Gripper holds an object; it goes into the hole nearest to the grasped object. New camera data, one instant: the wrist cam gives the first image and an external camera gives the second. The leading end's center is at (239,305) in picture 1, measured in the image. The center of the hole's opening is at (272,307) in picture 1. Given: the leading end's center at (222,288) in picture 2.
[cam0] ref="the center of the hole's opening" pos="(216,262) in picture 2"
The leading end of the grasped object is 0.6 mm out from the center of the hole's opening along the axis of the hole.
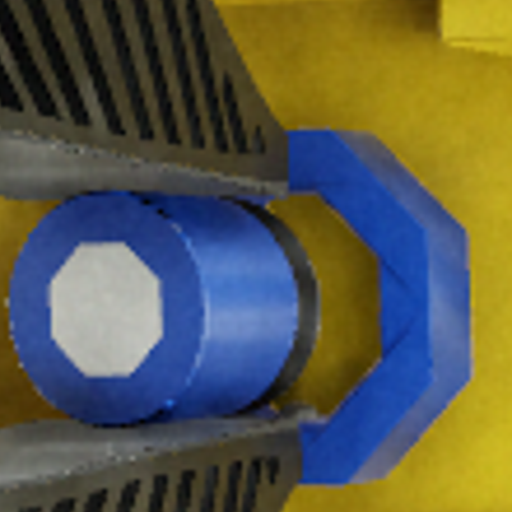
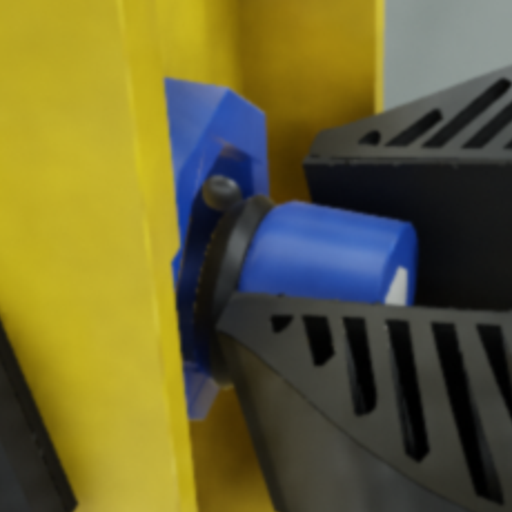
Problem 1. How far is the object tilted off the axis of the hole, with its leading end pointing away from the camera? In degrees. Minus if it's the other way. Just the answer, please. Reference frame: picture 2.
0.0
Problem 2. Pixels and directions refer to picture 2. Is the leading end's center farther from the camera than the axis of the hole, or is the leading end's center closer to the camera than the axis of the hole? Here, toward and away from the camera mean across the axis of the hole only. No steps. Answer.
farther
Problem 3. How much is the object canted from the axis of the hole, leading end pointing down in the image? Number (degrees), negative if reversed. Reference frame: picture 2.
-1.1
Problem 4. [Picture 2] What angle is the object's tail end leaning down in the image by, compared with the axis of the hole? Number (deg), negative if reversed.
1.1
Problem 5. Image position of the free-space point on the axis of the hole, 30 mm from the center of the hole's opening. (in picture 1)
(62,319)
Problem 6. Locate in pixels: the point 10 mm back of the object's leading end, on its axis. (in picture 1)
(173,307)
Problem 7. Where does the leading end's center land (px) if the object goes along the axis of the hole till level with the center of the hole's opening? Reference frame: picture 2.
(217,287)
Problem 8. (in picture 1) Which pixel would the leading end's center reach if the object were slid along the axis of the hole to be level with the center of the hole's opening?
(243,305)
